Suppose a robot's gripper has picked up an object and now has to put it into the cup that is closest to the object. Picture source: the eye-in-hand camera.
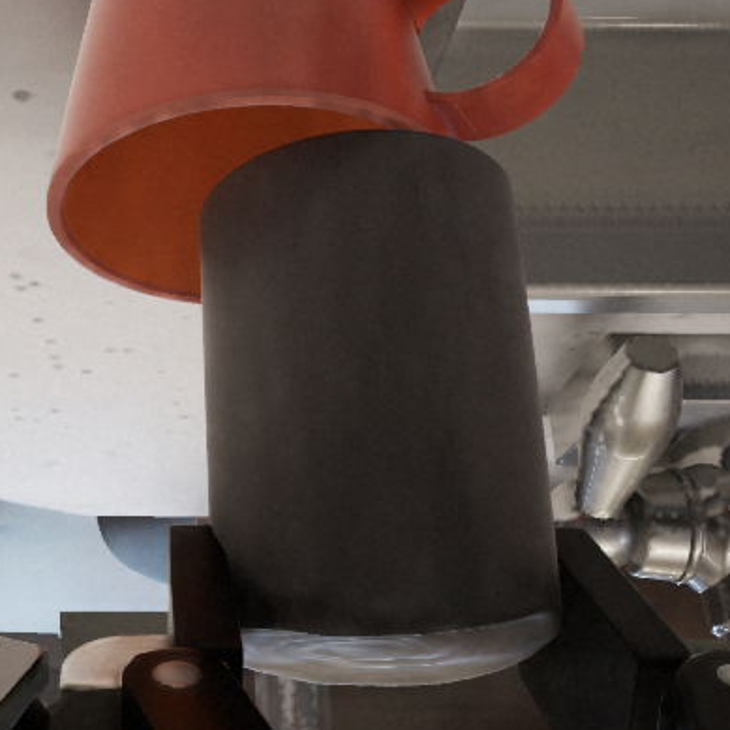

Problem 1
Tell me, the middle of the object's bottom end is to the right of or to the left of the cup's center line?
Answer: right

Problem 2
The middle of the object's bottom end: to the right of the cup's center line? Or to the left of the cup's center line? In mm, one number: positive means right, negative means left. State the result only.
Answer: +14.1

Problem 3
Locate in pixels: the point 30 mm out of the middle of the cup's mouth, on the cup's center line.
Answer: (259, 415)

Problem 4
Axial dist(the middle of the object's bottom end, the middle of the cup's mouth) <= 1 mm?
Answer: yes

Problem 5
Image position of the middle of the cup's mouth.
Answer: (252, 217)

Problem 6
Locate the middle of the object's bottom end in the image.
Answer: (353, 211)

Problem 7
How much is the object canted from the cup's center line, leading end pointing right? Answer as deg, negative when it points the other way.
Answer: -1

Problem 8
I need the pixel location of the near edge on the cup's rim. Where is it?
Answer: (238, 107)

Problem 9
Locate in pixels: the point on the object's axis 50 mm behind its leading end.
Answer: (382, 562)

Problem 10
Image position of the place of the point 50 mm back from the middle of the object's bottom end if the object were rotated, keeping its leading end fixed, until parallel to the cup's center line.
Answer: (378, 561)

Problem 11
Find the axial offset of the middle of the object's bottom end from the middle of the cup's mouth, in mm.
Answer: 0.5 mm

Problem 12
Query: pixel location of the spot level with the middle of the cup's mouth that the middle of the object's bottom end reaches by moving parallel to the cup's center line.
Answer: (352, 208)

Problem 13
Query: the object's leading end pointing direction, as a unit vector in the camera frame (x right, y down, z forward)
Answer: [-0.01, -0.93, 0.38]
